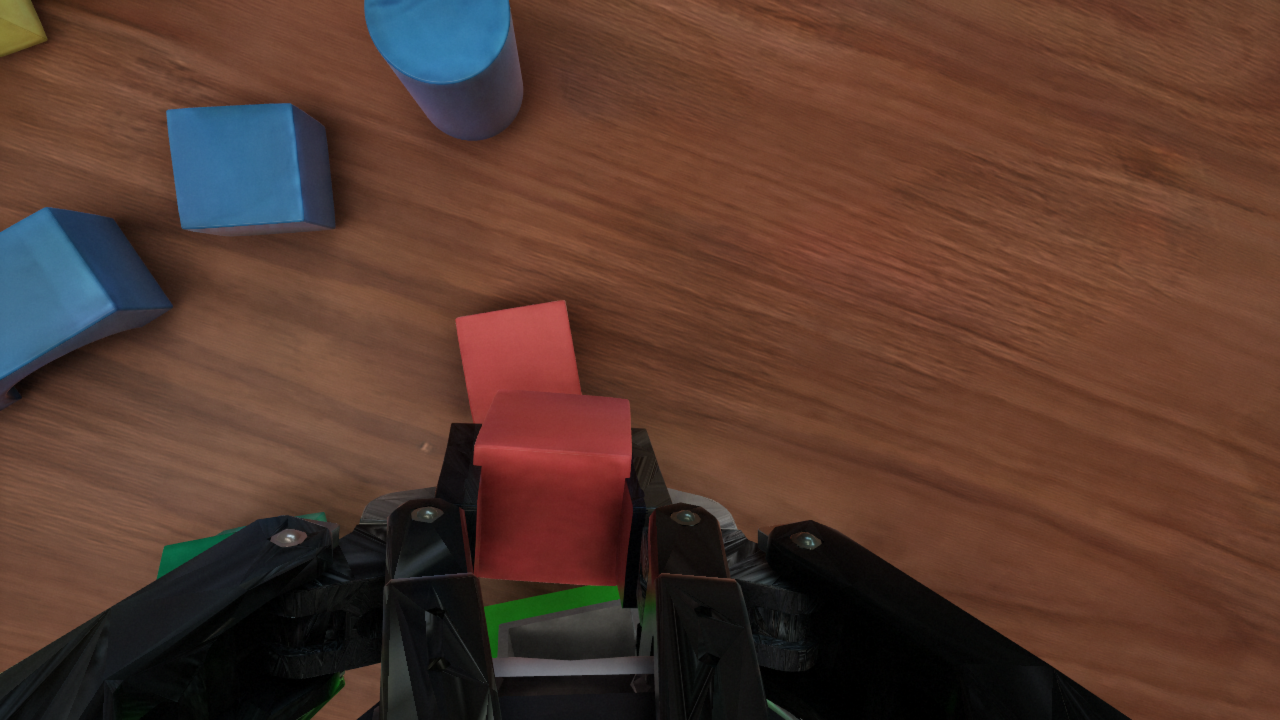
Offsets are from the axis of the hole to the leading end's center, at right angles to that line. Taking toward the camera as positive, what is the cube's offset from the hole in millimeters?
1.6 mm
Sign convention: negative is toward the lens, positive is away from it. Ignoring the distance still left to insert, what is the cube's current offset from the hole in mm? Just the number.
-1.6
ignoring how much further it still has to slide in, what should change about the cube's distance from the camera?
make it farther
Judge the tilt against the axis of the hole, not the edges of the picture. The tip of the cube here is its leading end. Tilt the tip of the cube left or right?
Right
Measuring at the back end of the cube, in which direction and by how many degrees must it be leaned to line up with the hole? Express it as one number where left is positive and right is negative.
+12.9°
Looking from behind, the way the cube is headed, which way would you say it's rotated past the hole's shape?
Clockwise.
